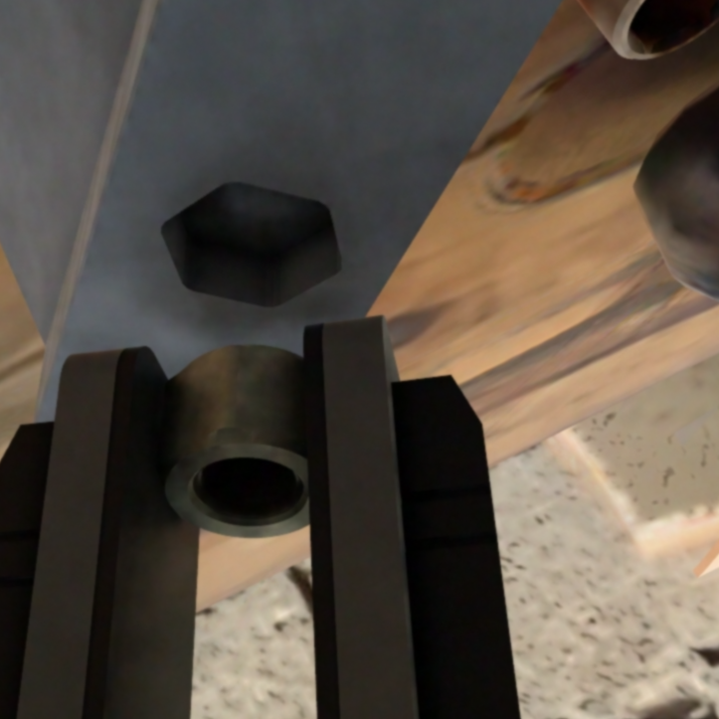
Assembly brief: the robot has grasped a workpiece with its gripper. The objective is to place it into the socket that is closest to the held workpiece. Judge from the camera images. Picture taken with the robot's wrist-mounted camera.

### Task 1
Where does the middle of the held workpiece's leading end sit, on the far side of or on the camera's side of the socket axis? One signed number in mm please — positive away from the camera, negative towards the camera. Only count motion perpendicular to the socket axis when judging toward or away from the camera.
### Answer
8
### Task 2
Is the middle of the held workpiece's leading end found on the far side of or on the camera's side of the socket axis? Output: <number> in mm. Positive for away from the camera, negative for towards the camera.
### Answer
8
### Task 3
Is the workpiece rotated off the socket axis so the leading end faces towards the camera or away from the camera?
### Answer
away
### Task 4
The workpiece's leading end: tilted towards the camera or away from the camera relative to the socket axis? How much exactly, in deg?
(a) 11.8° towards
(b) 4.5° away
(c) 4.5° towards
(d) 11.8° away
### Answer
b
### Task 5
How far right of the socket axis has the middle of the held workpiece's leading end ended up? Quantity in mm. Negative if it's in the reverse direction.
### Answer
1
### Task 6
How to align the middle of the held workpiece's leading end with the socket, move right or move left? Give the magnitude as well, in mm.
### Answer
left, 1 mm
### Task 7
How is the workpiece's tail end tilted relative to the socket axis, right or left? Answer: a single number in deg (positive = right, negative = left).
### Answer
-0.6
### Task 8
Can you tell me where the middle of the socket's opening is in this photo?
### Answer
[253, 248]
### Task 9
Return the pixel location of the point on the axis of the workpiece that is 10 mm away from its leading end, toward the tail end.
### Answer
[248, 483]
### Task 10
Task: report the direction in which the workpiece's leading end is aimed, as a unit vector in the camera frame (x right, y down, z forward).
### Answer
[0.03, -0.76, 0.64]
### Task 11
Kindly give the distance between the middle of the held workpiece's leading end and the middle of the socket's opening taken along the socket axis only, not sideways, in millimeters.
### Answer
11 mm
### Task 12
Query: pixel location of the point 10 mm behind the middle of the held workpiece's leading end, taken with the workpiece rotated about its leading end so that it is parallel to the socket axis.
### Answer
[249, 488]
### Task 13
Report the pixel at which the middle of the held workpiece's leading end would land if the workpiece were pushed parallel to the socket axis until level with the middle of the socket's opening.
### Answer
[256, 305]
